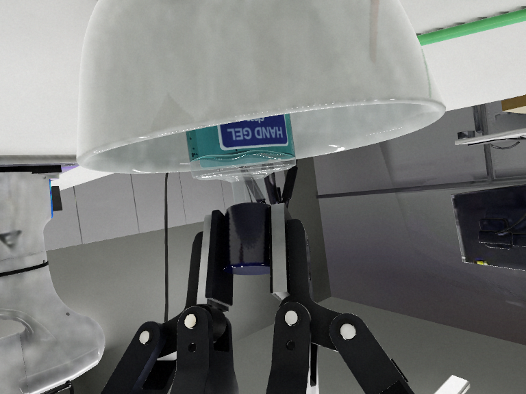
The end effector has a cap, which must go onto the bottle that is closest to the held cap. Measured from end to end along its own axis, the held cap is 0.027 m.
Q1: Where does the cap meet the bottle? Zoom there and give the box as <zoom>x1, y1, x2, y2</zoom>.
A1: <zoom>180, 150, 320, 290</zoom>
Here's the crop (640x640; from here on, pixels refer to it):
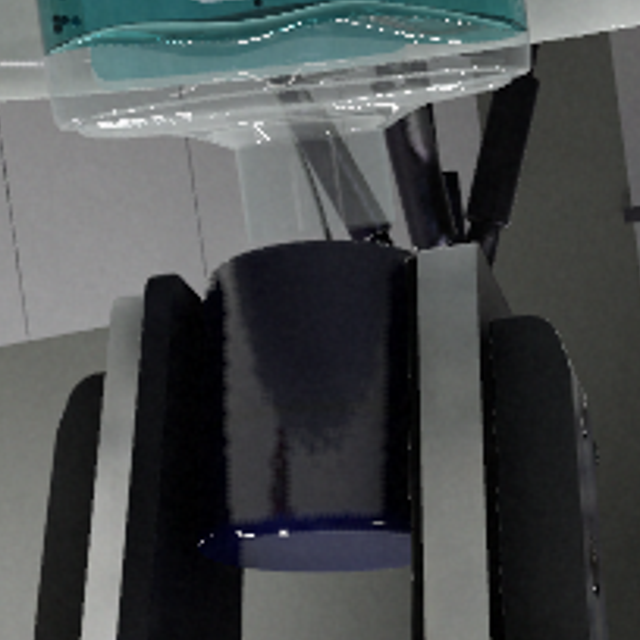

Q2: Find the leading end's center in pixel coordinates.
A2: (327, 283)

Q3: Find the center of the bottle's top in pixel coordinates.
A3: (307, 140)

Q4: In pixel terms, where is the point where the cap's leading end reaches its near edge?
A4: (327, 237)

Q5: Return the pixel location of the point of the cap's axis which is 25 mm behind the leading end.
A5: (329, 536)

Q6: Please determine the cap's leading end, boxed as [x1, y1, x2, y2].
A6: [205, 237, 446, 321]

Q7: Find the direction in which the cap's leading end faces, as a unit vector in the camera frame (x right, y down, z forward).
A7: [-0.02, -0.92, 0.39]

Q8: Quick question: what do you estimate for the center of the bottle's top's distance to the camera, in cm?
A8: 14.5 cm

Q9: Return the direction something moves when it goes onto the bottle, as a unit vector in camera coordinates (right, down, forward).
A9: [-0.13, -0.99, -0.03]

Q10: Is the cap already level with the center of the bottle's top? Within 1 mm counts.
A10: No

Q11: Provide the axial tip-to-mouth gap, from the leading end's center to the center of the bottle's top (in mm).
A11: 14.4 mm

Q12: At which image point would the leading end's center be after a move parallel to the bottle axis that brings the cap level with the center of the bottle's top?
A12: (307, 139)

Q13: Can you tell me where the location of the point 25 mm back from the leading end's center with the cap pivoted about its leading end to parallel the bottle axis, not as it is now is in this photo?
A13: (361, 530)

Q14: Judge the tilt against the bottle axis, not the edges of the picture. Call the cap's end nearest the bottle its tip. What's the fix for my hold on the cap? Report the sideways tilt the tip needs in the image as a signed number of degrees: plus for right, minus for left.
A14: -7°

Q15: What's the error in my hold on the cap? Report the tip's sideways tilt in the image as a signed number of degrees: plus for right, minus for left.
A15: 7°

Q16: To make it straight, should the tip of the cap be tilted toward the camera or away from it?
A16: The tip should be tilted 24° toward the camera.

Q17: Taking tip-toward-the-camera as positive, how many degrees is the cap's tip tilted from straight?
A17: -24 degrees

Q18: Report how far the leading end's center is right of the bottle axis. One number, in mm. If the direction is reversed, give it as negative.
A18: 0.0
